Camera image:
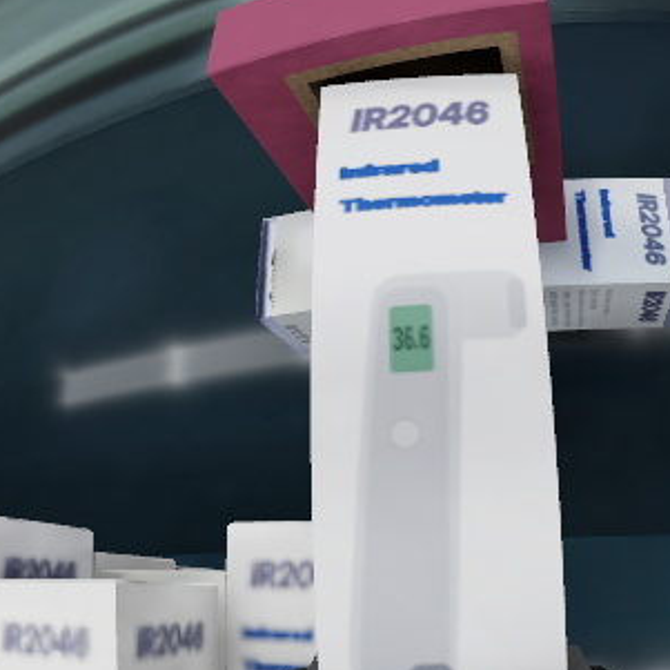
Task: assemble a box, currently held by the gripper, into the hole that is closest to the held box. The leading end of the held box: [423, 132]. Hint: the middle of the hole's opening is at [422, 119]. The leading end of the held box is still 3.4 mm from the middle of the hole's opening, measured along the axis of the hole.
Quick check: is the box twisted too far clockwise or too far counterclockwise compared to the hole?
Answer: clockwise
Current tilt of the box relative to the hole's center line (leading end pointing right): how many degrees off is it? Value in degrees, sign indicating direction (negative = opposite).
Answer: 1
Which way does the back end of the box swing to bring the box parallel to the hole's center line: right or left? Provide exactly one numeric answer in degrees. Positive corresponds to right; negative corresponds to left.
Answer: 1
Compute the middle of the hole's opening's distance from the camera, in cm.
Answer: 19.4 cm
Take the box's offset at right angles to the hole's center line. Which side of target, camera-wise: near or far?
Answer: Far.
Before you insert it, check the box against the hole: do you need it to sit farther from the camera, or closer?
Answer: Closer
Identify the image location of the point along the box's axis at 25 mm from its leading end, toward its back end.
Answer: [426, 203]
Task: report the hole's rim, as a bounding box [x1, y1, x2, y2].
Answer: [307, 45, 519, 181]
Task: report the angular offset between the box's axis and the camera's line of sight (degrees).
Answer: 50°
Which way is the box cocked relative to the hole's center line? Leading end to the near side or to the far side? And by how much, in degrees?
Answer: 0°
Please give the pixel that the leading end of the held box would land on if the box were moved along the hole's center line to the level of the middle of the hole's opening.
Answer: [423, 123]
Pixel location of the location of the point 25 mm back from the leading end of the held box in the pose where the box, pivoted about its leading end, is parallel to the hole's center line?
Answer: [428, 203]
